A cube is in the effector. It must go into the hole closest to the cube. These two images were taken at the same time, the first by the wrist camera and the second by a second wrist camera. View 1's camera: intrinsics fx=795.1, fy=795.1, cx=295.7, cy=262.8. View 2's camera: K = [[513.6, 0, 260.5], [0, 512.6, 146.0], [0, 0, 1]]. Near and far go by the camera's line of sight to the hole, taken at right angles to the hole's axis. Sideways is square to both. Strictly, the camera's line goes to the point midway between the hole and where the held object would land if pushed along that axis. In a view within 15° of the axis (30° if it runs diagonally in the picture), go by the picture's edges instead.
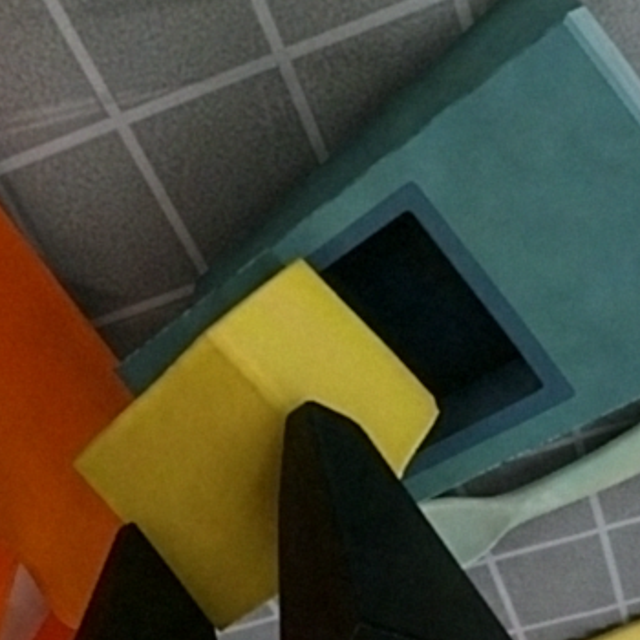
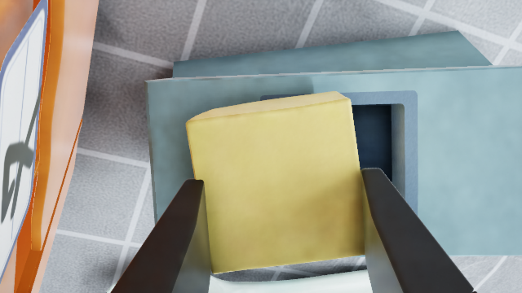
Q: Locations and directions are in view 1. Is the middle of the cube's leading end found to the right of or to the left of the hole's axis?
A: left

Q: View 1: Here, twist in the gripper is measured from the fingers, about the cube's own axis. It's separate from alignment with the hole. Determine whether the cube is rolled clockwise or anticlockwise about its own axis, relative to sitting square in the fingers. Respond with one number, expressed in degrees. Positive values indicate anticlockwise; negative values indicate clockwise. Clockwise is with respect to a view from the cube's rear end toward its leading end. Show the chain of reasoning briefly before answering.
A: Across its leading end, its midline runs from [238, 313] to [371, 457]
Square in the fingers, that would run from [242, 309] to [366, 460]
So it's rolled about 4° anticlockwise
So: 4

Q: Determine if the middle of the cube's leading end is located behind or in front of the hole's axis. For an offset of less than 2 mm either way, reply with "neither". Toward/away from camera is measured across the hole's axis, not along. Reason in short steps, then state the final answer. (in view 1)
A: View 1: leading end at [304, 385], hole at [391, 350]
View 2: leading end at [282, 160], hole at [339, 168]
Let g be the gap along the axis, d the offset away from view 1's camera, and s the offset to the right in view 1
s ≈ -8.1 mm
In view 1 it looks 13.8 mm out along the axis: 0.5 g + 0.87 d + 0.05 s = 13.8
In view 2 it looks -13.9 mm across the axis (right is positive): -1.0 d - 0.03 s = -13.9
Solving: g = 3.8 mm, d = 14.1 mm
So: behind

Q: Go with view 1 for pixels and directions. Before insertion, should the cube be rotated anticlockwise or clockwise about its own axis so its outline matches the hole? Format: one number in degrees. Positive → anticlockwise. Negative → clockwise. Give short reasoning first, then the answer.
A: Across its leading end, its midline runs from [238, 313] to [371, 457]
Matched to the hole, that would run from [244, 308] to [364, 462]
So it's rolled about 6° anticlockwise
So: -6
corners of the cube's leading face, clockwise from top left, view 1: [182, 367], [301, 253], [443, 405], [307, 503]
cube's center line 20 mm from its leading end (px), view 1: [257, 444]
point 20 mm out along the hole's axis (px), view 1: [353, 405]
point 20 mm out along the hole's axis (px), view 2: [345, 185]
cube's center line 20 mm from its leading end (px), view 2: [280, 177]
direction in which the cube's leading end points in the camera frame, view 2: [0.06, -0.17, 0.98]
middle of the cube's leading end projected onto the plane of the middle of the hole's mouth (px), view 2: [282, 157]
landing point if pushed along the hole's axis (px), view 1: [313, 375]

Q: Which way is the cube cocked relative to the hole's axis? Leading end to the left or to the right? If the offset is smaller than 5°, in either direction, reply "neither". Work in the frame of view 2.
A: neither

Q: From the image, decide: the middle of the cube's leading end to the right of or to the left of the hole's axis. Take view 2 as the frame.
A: left

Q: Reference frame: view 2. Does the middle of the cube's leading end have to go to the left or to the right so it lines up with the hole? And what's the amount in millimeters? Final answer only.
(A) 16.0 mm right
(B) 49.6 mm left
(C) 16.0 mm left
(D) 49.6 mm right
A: A
